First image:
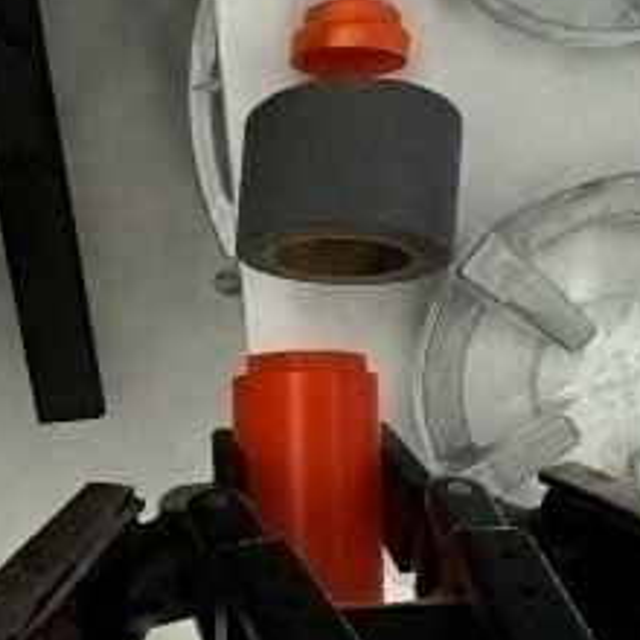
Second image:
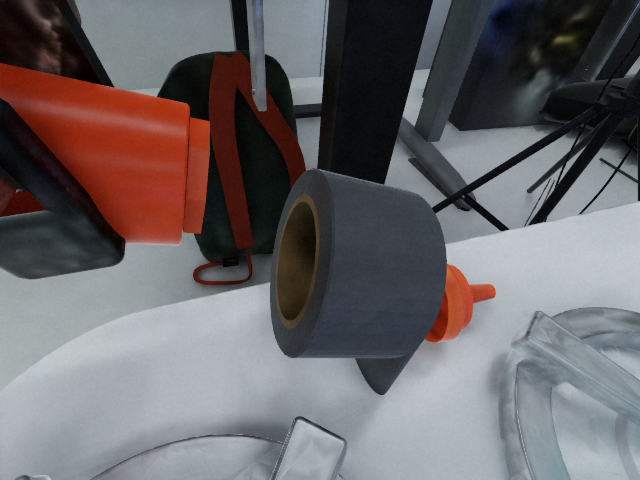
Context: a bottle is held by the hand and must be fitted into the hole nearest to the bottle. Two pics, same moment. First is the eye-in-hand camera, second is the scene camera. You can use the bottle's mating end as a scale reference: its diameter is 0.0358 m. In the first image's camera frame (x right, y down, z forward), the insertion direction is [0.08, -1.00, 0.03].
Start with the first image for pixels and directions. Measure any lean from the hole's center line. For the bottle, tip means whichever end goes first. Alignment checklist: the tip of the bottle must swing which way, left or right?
right

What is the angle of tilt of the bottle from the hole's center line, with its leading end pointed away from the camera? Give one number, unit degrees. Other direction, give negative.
-1

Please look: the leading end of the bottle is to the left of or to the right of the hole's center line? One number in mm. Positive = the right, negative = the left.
-7.5

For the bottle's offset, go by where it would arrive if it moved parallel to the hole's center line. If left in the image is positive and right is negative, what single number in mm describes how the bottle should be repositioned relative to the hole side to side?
-7.5 mm

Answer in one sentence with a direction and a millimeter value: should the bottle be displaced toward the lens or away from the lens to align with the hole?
It should be displaced 17.9 mm away from the lens.

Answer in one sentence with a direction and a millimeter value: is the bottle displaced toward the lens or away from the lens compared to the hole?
It is displaced 17.9 mm toward the lens.
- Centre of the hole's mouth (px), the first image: (341, 259)
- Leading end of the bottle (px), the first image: (304, 357)
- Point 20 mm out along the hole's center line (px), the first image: (335, 332)
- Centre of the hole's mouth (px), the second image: (293, 259)
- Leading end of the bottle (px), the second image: (203, 179)
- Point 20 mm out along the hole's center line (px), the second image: (228, 251)
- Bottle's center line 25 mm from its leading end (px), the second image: (89, 164)
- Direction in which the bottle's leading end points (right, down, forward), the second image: [0.91, 0.07, 0.41]
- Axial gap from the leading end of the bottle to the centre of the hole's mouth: 29.5 mm
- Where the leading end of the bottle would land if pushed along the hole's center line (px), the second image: (308, 200)
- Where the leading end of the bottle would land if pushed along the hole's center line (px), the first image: (313, 238)
